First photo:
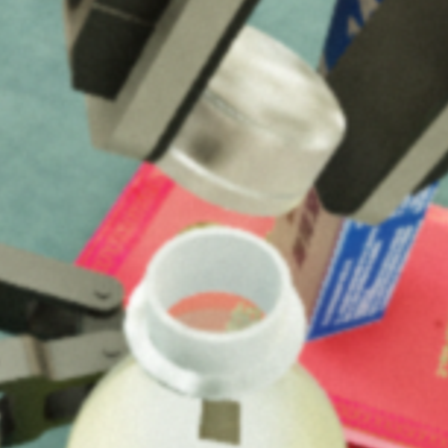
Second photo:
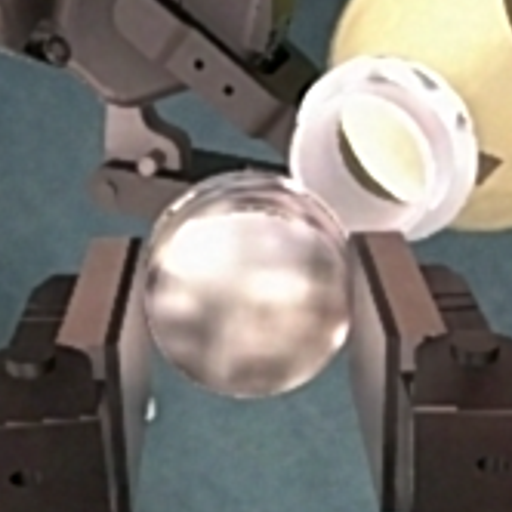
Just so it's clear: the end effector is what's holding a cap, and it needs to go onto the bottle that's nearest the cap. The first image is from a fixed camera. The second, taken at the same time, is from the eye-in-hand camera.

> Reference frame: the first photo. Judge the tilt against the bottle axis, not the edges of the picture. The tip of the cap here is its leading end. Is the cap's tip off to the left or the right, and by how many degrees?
The left, 25°

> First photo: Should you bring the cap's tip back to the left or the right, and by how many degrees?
The right, 25°

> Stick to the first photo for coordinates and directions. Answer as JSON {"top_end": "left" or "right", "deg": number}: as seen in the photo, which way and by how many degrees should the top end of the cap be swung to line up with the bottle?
{"top_end": "left", "deg": 25}

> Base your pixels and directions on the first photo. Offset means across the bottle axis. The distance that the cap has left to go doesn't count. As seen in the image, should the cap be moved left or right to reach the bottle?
Right

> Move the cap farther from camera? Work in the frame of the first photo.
Yes

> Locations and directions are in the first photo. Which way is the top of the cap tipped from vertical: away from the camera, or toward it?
away
